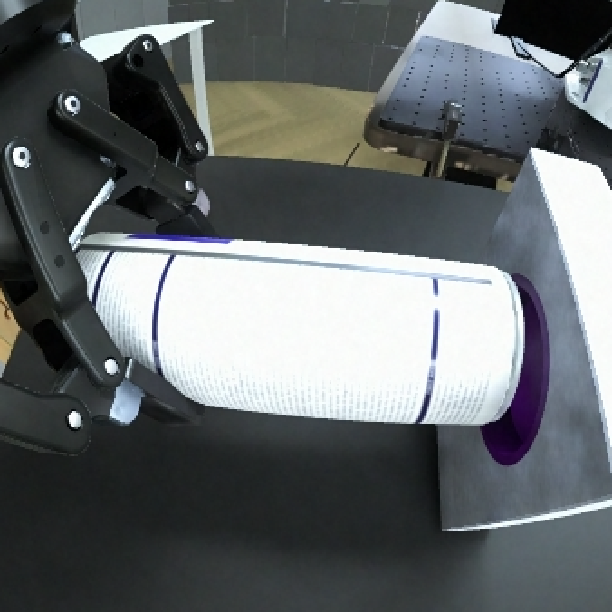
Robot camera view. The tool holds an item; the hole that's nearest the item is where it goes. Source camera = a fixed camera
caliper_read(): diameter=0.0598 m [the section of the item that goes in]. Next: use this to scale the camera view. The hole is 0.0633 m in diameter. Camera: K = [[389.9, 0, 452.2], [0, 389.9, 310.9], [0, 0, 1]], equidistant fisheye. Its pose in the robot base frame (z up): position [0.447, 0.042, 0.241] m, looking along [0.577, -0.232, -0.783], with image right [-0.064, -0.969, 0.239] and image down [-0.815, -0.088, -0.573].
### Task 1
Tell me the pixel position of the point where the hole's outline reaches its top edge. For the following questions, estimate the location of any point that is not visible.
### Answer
(509, 285)
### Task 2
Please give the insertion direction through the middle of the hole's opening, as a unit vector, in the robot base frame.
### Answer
[-0.01, -1.00, 0.00]
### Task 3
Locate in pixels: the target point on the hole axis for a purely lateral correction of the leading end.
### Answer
(496, 369)
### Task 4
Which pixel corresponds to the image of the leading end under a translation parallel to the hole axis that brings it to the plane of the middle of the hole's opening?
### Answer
(500, 346)
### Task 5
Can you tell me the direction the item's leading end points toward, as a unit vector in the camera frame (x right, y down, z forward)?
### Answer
[0.96, 0.09, 0.25]
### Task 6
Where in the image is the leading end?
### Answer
(492, 345)
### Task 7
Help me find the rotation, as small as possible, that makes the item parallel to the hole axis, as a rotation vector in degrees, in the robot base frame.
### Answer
[-1, 0, -1]
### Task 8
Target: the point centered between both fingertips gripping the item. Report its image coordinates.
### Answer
(212, 346)
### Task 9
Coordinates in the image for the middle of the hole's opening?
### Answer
(504, 369)
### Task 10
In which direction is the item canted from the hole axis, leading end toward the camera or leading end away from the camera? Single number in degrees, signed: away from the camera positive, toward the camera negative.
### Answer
1
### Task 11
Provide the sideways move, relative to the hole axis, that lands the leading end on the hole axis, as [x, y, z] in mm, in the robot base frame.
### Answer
[-10.3, 0.1, 0.5]
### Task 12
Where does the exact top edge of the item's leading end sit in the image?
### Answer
(496, 272)
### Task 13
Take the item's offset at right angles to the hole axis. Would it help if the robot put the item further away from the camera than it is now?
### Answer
No
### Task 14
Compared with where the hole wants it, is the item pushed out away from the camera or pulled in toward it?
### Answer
Pushed out
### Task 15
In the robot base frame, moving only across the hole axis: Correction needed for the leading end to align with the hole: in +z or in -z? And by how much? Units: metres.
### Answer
+z, 0.0005 m
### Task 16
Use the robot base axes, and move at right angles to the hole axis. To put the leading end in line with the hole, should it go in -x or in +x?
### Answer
-x
